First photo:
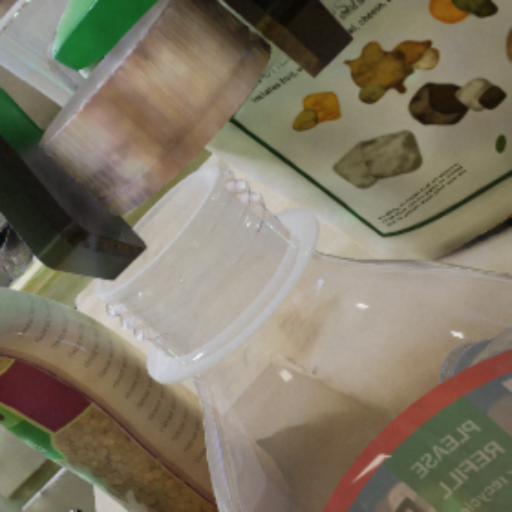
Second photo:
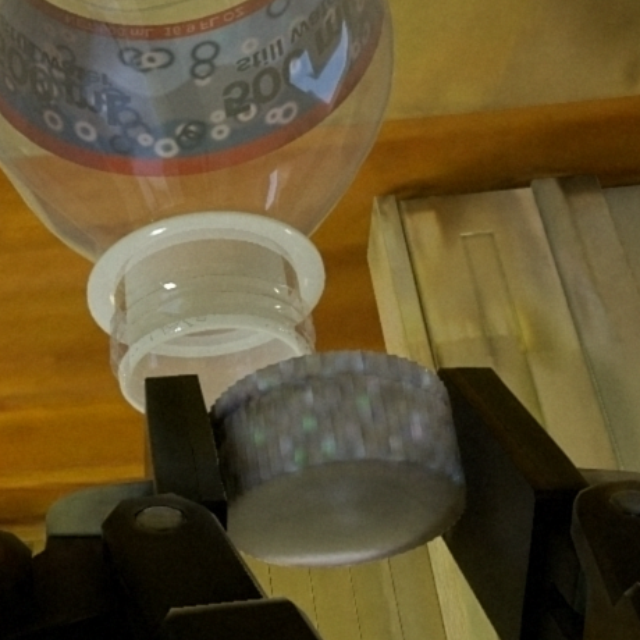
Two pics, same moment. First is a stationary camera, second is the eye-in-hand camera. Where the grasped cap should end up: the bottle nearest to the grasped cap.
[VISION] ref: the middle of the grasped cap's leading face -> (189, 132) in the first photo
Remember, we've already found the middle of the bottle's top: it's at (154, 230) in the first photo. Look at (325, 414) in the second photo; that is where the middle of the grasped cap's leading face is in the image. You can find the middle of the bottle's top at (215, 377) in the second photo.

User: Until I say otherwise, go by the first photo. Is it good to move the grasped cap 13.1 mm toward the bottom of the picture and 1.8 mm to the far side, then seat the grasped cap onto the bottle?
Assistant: Yes. It's already straight, so go ahead.
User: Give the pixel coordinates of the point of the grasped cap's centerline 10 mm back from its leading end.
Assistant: (134, 84)
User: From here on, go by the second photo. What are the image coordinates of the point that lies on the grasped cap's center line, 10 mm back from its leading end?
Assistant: (336, 484)
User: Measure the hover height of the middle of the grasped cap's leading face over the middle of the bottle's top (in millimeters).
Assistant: 6.2 mm
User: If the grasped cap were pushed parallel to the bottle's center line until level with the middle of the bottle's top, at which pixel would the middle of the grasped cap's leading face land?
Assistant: (318, 373)
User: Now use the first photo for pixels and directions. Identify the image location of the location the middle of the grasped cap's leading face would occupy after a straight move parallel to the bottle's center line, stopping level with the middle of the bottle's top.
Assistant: (222, 162)
